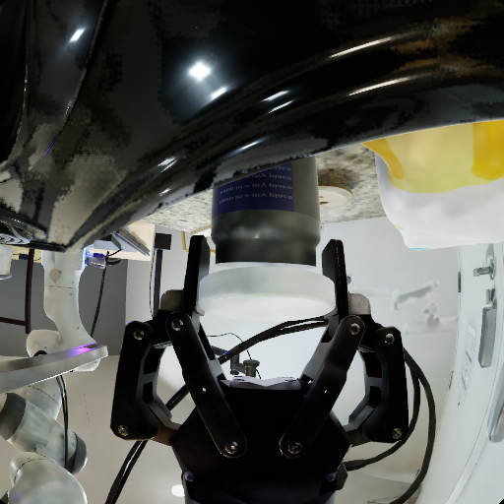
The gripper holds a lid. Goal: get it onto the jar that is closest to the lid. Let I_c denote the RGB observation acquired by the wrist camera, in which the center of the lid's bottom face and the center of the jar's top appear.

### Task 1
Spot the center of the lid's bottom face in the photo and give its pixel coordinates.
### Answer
[266, 289]
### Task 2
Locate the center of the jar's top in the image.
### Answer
[265, 267]
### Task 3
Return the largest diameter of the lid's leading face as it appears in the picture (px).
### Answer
134
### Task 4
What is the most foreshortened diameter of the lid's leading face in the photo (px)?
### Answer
38
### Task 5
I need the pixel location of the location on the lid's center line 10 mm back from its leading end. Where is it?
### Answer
[266, 309]
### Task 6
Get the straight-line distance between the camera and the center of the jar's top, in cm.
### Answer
13.9 cm
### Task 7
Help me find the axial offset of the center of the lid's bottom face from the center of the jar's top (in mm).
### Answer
12.4
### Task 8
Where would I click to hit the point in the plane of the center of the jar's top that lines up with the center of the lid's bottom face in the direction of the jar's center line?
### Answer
[267, 264]
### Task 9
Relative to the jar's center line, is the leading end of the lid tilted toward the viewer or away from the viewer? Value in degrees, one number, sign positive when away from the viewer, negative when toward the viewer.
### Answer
+16.2
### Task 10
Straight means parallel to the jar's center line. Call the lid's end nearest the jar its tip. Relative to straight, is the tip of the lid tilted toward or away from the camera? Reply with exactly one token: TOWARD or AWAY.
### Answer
AWAY
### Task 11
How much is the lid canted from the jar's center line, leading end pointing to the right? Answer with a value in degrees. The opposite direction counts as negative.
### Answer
-0.5
